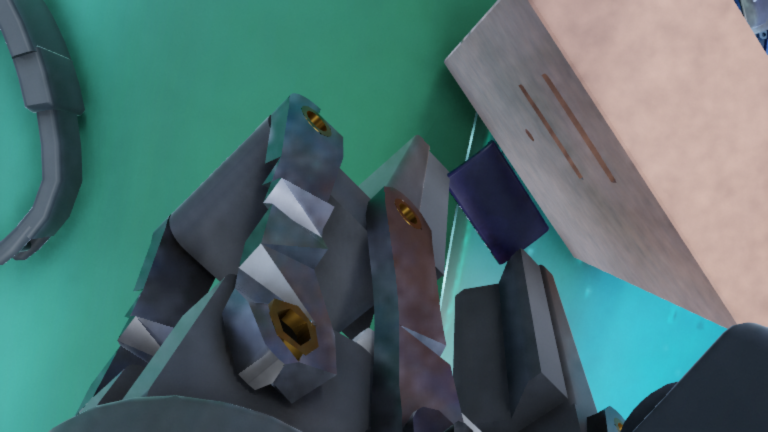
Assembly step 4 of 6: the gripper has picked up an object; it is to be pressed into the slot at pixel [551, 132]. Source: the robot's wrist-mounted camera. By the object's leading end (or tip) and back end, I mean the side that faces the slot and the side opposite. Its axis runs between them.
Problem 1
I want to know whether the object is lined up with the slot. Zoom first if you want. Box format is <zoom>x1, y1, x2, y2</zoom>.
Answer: <zoom>478, 0, 768, 290</zoom>
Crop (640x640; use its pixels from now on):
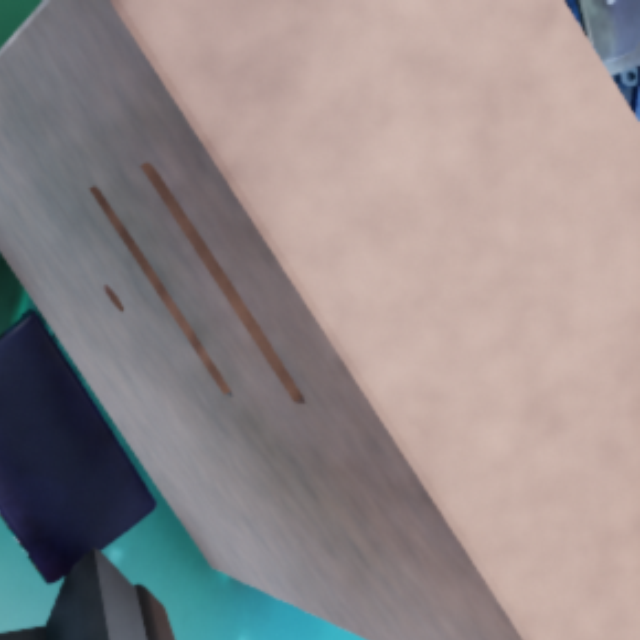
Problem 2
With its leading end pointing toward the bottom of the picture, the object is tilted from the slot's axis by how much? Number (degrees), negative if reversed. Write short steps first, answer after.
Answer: Leading end at (97, 410)
10 mm back along its center line: (24, 464)
If it were straight, that would be at (22, 462)
The difference has a component of 2.7 px toward the bottom of the picture
At about 9.13 px/mm, that's 2.7 / 9.13 = 0.3 mm
Its back end leans asin(0.3 / 10) = 2° that way, so its leading end points toward the top of the picture
So: -2
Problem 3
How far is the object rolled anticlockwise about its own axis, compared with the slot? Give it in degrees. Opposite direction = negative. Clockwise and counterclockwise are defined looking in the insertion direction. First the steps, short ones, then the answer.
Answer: Across its leading end, its midline runs from (34, 311) to (157, 504)
Matched to the slot, that would run from (25, 308) to (169, 511)
So it's rolled about 15° clockwise
So: -15
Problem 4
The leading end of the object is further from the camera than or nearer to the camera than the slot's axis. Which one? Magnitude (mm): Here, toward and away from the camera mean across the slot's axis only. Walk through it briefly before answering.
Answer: Leading end at (97, 410), slot at (162, 292)
Gap along the axis ≈ 15.2 mm
Pushed straight in, it lands at (212, 331)
Its miss has a component of 18.1 px nearer to the camera
Scale that way ≈ 2.24 px/mm
Offset = 18.1 / 2.24 = 8.1 mm
So: 8.1 mm nearer
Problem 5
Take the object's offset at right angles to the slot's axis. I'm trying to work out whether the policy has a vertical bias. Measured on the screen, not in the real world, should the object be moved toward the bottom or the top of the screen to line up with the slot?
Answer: Top
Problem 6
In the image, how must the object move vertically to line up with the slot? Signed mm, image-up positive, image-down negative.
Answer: +6.9 mm
